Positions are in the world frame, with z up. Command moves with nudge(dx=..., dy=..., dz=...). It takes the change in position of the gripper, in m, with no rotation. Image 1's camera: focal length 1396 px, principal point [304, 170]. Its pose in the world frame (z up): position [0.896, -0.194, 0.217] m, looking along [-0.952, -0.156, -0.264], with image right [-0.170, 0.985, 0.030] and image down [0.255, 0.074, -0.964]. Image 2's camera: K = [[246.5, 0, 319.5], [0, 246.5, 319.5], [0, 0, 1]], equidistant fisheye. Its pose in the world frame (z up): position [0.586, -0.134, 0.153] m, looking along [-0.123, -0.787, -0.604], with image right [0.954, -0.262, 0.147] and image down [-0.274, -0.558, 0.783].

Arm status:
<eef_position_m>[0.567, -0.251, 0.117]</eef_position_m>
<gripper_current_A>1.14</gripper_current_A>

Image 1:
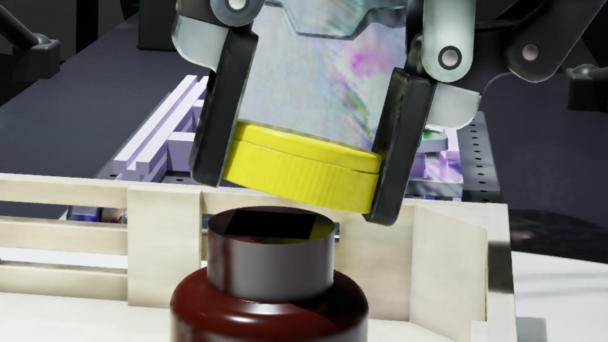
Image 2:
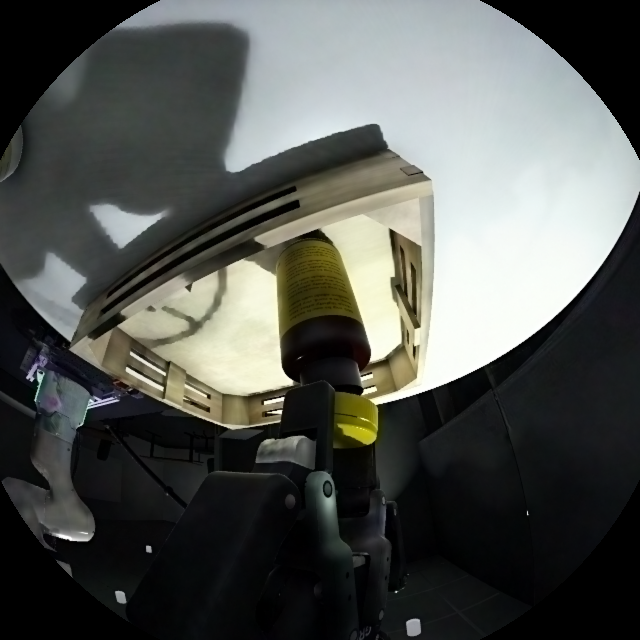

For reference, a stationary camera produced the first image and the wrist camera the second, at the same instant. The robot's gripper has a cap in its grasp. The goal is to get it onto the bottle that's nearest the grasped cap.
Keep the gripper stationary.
nudge(dx=0.000, dy=0.000, dz=0.000)
